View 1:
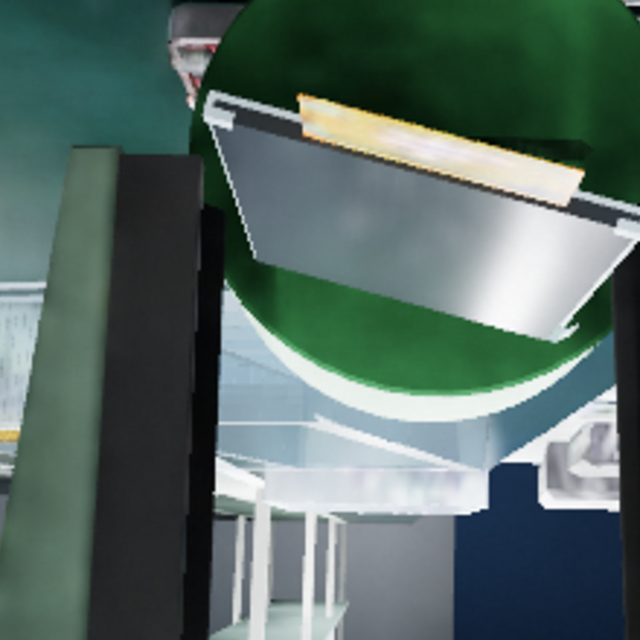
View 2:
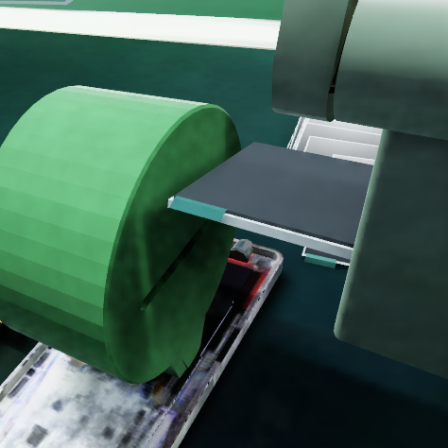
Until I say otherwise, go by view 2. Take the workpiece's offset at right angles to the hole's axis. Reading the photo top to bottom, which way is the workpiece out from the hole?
Toward the top
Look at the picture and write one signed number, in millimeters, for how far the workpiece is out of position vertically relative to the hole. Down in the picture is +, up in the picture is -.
-20.1 mm
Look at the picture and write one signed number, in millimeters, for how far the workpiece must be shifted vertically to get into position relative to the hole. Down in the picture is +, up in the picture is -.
+20.1 mm
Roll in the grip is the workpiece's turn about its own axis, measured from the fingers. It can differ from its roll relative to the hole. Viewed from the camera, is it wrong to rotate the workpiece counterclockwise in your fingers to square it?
No
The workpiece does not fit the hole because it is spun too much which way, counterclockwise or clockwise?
clockwise
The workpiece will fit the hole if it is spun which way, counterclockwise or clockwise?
counterclockwise
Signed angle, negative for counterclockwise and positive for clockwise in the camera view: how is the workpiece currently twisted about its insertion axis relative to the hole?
14°
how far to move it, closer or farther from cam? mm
farther, 12.5 mm
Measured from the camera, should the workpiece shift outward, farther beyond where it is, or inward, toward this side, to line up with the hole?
Outward
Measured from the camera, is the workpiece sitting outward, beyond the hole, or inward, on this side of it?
Inward
